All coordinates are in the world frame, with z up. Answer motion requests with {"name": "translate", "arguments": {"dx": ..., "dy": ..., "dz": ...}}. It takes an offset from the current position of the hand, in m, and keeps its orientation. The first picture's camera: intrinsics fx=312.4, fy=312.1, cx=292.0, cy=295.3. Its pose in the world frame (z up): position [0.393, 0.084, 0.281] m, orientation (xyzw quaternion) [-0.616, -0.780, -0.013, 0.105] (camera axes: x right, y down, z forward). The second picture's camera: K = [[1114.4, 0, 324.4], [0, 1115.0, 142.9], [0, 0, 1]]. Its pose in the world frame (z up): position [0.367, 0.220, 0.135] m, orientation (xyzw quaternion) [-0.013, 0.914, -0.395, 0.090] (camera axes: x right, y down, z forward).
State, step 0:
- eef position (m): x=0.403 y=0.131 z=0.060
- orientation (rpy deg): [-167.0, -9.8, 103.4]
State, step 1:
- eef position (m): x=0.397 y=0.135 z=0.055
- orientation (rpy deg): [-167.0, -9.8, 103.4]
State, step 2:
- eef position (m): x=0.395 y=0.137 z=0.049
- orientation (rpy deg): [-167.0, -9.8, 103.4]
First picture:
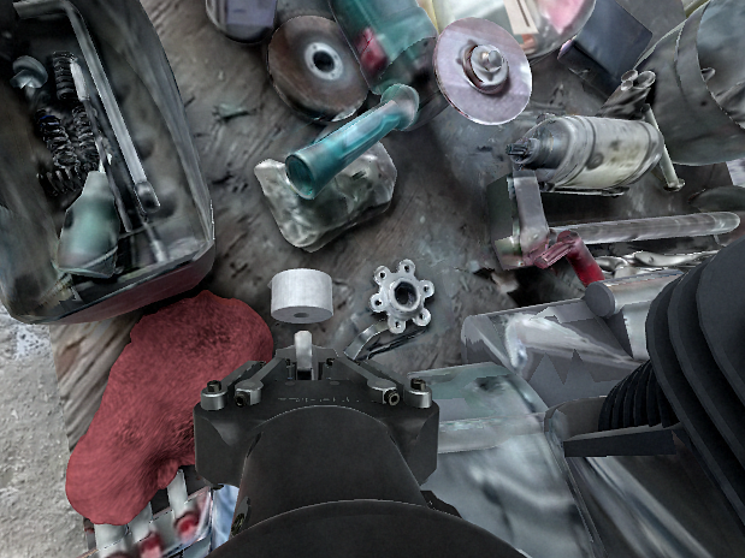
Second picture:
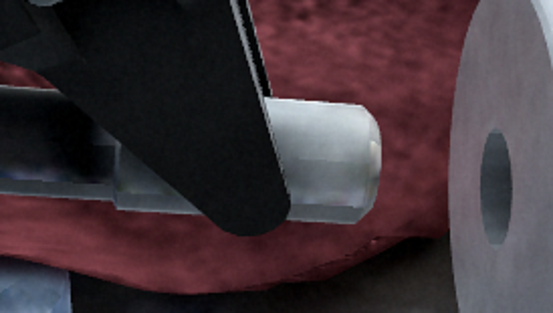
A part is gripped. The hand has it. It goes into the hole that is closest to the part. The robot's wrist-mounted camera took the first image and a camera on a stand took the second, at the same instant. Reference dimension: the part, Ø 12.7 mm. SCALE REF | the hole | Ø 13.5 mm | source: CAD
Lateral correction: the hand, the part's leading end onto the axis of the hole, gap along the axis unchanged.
{"name": "translate", "arguments": {"dx": 0.001, "dy": 0.000, "dz": -0.003}}
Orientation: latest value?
[-167.0, -9.8, 103.4]
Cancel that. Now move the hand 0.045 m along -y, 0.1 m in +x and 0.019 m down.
{"name": "translate", "arguments": {"dx": 0.100, "dy": -0.045, "dz": -0.019}}
